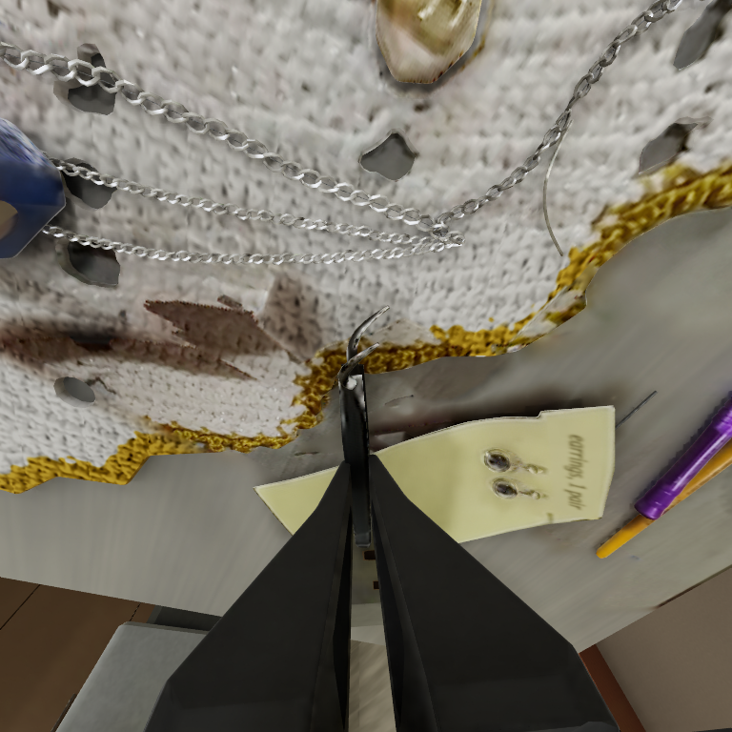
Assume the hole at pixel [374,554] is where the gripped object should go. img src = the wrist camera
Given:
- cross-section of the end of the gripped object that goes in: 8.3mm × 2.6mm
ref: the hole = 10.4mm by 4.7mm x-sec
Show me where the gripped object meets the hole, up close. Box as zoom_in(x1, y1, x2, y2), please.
zoom_in(320, 490, 420, 590)
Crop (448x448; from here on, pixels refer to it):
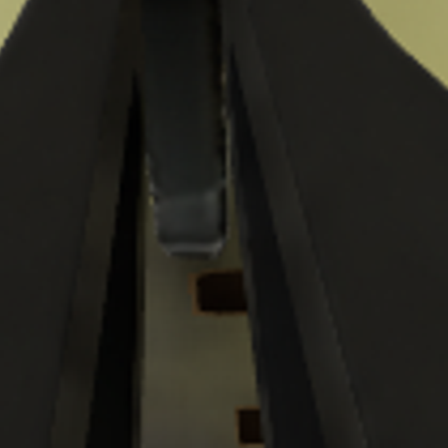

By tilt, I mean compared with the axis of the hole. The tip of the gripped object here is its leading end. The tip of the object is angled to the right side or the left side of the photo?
It is angled to the right side.

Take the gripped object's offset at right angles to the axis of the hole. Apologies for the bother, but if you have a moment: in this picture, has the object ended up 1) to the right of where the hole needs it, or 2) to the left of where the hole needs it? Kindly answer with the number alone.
2

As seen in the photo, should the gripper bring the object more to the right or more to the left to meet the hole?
It should bring it more to the right.

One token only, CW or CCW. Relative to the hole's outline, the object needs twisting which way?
CCW

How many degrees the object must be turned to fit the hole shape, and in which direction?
8° counterclockwise

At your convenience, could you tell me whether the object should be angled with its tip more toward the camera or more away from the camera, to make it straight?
Toward

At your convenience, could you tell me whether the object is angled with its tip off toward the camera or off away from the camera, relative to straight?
Away

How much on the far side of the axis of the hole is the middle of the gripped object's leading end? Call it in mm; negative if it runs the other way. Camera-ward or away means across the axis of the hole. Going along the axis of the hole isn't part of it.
-2

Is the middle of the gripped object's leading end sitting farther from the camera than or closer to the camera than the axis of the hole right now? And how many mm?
closer, 2 mm

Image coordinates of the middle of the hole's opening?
(241, 291)

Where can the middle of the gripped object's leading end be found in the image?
(193, 249)

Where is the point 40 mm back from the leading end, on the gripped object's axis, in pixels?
(181, 49)

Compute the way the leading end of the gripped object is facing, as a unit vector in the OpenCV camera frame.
[0.02, 0.83, 0.55]

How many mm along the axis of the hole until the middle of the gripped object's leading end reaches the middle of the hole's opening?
11 mm

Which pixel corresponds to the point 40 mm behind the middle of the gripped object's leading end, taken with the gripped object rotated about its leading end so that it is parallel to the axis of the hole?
(209, 3)

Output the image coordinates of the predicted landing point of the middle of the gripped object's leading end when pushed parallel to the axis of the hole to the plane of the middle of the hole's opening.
(189, 304)

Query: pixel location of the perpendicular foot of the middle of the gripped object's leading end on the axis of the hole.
(246, 236)

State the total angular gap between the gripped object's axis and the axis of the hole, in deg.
8 deg
